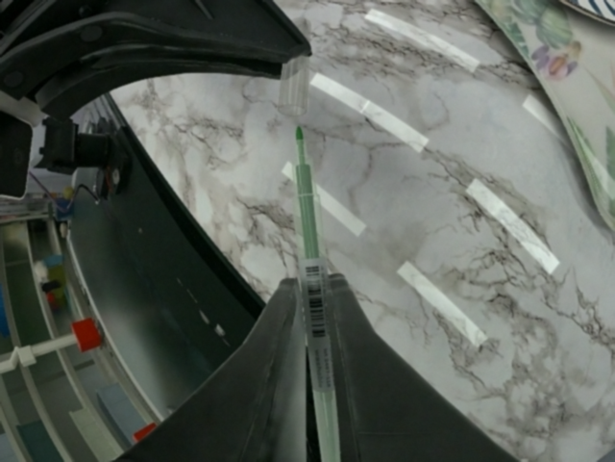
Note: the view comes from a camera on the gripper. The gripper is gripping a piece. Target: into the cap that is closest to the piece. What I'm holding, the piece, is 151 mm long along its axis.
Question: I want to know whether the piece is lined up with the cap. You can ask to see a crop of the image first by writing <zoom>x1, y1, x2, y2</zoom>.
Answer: <zoom>240, 90, 340, 190</zoom>
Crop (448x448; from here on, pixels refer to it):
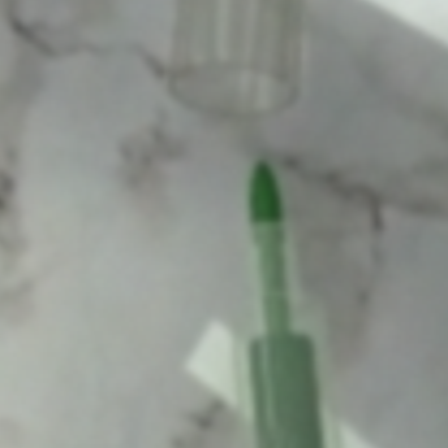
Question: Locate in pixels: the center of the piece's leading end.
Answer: (261, 160)
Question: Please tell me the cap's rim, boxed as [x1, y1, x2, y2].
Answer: [177, 68, 289, 112]
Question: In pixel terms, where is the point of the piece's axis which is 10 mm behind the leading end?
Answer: (272, 271)
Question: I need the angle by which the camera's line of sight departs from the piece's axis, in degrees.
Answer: 65
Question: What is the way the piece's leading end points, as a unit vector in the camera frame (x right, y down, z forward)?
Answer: [-0.10, -0.99, 0.05]
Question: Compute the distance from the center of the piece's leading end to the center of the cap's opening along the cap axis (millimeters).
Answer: 2.4
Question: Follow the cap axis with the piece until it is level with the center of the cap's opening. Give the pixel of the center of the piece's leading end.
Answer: (262, 134)
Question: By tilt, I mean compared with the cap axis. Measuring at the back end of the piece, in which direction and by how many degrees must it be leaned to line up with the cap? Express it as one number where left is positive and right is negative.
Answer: +9°
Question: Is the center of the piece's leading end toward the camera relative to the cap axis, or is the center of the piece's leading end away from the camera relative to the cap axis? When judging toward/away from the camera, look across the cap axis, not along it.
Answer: away
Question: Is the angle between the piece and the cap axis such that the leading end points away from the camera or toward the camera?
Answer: away
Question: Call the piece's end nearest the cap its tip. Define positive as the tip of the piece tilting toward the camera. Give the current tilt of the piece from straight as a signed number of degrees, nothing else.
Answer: -5
